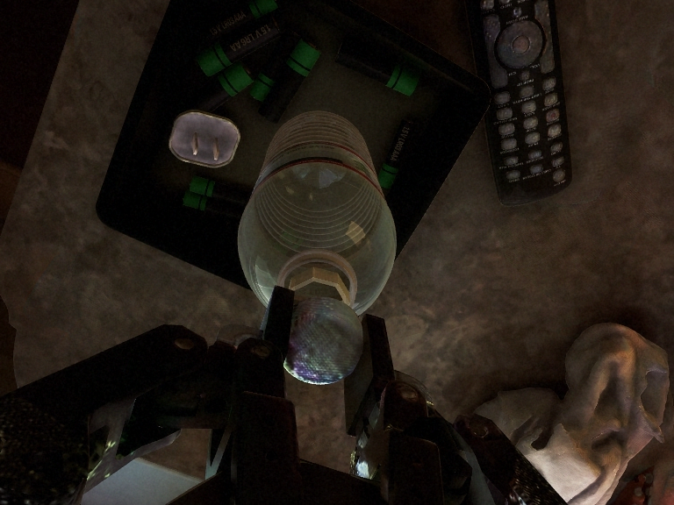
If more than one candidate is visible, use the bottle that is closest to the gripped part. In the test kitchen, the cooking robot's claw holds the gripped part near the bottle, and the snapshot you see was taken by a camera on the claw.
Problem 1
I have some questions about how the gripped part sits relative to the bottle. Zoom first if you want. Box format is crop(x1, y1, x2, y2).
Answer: crop(230, 230, 380, 380)
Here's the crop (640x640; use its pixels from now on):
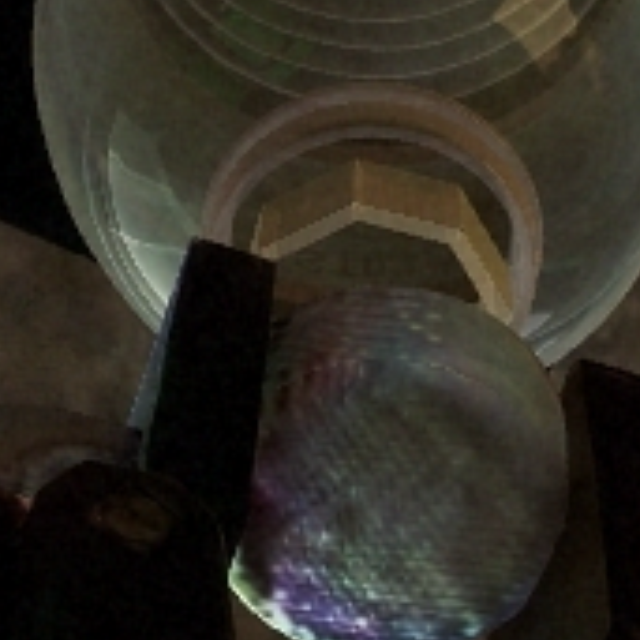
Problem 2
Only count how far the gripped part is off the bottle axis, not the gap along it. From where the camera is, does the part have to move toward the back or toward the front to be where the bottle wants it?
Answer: front
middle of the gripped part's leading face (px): [387, 439]
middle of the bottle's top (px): [371, 329]
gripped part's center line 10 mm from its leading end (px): [385, 515]
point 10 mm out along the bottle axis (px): [370, 398]
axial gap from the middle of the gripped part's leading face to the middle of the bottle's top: 5.1 mm
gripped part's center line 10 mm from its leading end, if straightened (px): [388, 514]
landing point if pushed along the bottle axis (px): [387, 403]
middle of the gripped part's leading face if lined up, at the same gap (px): [370, 363]
